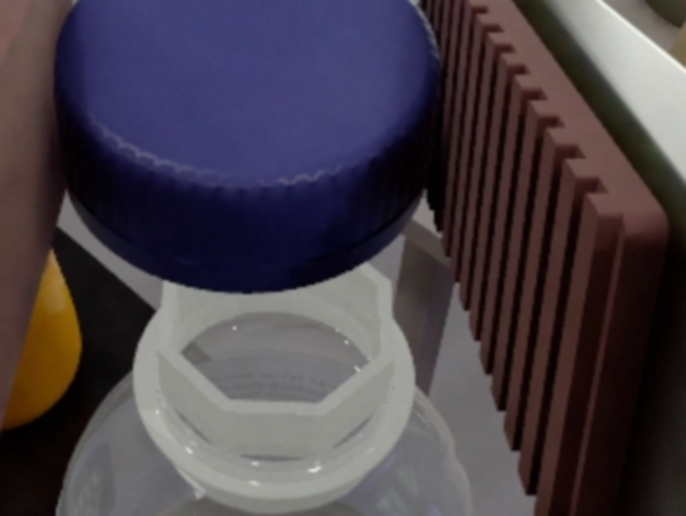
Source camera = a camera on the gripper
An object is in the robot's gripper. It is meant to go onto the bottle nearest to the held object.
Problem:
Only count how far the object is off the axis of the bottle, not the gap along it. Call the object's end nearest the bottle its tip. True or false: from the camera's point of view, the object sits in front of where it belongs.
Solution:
True

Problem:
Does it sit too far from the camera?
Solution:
No.

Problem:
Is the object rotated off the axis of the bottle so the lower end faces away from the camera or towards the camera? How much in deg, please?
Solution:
1° towards

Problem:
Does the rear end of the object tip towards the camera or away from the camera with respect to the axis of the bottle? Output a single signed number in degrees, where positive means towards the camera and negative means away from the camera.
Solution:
-1
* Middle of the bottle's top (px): (276, 314)
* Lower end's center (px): (244, 151)
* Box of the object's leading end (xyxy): [62, 33, 428, 293]
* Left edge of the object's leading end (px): (63, 145)
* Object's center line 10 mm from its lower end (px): (246, 61)
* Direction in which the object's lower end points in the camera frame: [0.00, 0.63, 0.78]
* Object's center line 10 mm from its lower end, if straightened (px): (245, 62)
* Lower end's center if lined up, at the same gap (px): (285, 129)
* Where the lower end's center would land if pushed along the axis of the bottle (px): (242, 335)
